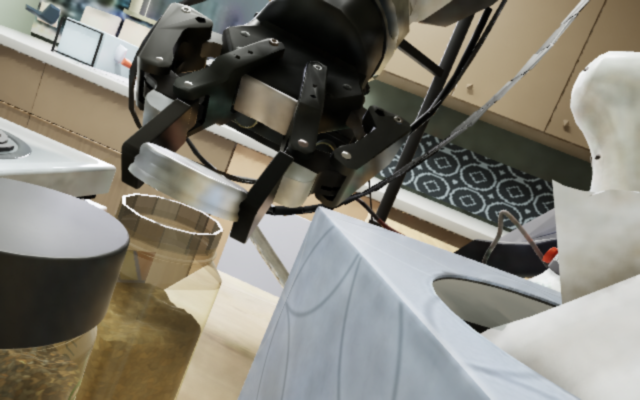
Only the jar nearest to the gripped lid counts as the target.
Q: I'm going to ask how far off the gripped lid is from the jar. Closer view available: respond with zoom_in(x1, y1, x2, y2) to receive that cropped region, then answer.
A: zoom_in(90, 100, 320, 330)
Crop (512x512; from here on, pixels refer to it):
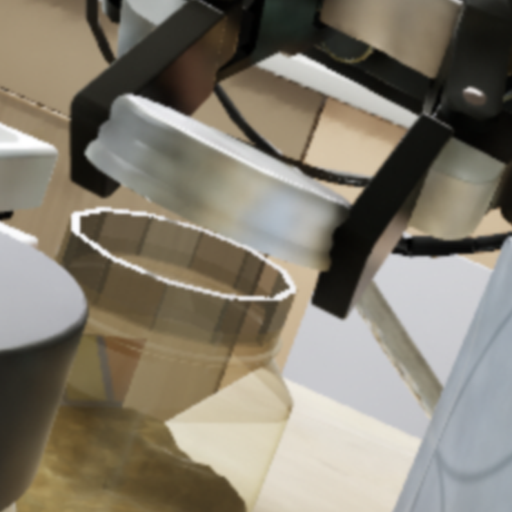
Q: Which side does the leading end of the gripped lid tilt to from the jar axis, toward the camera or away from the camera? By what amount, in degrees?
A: 6 degrees toward
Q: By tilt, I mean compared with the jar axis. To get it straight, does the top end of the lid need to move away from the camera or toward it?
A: Toward
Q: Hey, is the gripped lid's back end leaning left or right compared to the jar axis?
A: Right
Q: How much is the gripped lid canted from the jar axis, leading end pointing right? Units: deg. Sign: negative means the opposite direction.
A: -7
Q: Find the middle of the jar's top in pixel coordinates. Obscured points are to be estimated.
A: [186, 252]
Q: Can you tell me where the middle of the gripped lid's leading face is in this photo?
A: [212, 211]
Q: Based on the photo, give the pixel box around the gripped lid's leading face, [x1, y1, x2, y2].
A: [84, 152, 330, 271]
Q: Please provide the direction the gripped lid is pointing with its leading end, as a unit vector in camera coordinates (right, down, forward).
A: [-0.45, 0.89, 0.00]
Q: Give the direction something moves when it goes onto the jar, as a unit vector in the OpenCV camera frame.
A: [-0.37, 0.92, 0.14]
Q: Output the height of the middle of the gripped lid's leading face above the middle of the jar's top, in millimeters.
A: 8
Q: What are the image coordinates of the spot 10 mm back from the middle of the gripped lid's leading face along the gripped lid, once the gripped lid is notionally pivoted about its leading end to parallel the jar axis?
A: [232, 157]
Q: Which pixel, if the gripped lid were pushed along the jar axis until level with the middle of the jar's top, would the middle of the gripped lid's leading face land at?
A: [197, 253]
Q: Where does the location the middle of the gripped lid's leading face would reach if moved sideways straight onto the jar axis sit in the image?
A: [202, 210]
